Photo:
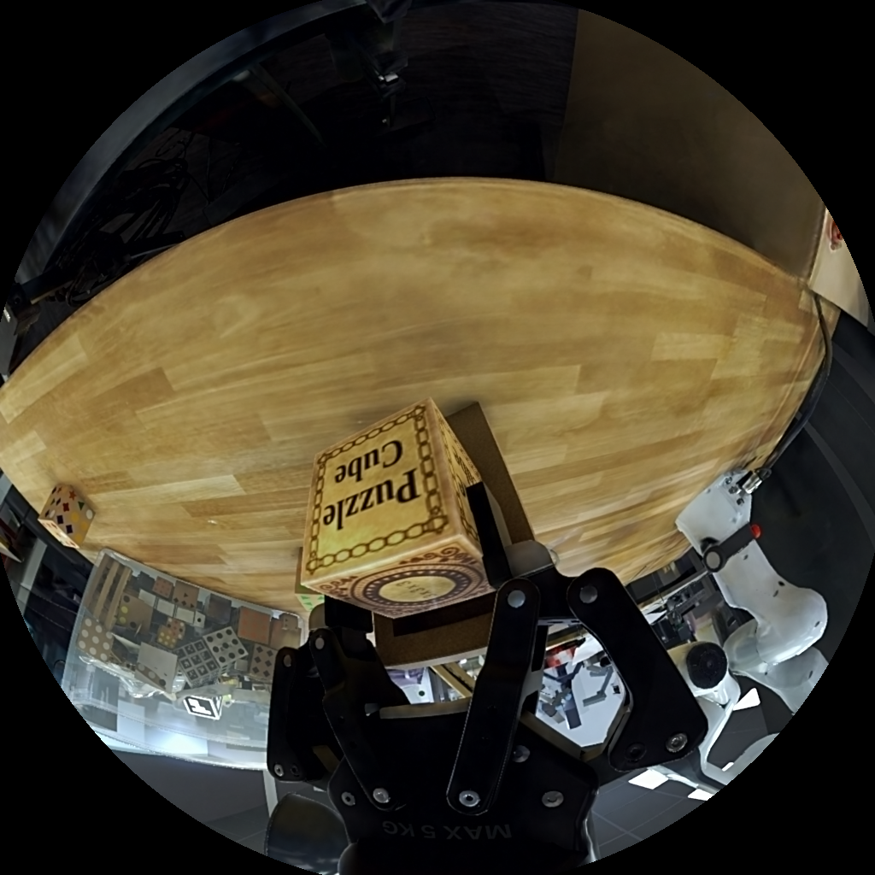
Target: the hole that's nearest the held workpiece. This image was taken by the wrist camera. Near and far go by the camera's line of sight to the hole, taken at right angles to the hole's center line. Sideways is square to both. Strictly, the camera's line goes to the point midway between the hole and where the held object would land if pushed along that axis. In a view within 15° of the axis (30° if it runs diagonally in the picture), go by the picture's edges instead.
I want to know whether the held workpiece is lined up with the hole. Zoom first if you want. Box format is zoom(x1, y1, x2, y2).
zoom(310, 410, 580, 680)
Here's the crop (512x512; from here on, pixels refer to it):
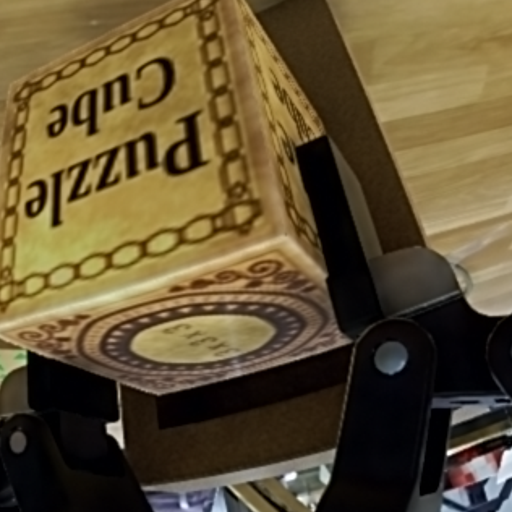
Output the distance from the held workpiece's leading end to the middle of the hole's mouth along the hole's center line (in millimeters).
10.7 mm
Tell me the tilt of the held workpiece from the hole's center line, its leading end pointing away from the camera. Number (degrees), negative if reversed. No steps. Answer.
1
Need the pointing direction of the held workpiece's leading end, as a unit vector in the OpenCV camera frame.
[0.43, 0.61, 0.67]
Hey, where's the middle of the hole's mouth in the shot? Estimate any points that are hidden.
(243, 293)
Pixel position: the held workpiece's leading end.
(244, 256)
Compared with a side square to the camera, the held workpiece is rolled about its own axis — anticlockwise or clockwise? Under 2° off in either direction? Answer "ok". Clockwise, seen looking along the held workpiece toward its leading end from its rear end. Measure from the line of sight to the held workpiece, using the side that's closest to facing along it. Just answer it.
Clockwise
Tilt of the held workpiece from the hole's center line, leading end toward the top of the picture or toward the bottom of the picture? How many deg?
0°
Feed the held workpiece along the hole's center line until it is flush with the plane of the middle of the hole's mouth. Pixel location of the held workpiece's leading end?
(262, 271)
